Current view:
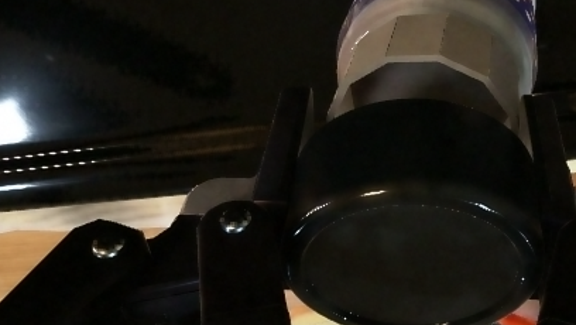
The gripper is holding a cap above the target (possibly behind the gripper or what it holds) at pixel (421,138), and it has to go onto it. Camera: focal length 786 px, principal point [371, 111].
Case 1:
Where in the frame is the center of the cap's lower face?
[416, 180]
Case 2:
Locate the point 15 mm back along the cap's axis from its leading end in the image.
[413, 245]
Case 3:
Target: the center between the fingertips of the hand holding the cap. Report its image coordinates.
[415, 123]
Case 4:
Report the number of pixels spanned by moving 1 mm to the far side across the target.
4.0
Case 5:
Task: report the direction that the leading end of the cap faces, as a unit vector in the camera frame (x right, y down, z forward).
[0.07, -0.70, 0.71]
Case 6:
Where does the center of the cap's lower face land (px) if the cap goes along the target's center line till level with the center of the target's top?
[424, 140]
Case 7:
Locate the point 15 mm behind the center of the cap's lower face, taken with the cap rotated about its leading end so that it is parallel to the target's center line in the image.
[405, 234]
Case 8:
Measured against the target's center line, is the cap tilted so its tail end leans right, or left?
Right
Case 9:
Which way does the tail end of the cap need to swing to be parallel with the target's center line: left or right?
Left
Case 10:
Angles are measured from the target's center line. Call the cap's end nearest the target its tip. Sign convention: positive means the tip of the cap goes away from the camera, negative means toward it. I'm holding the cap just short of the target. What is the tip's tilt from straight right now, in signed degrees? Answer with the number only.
-9
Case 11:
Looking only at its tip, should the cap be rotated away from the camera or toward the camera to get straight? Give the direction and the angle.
Away from the camera, 9°
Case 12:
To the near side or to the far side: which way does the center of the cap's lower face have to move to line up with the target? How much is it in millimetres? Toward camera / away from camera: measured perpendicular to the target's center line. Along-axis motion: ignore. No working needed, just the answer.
0.4 mm to the near side
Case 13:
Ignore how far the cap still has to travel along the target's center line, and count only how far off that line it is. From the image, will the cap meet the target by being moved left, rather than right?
Yes
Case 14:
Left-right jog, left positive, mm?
0.7 mm
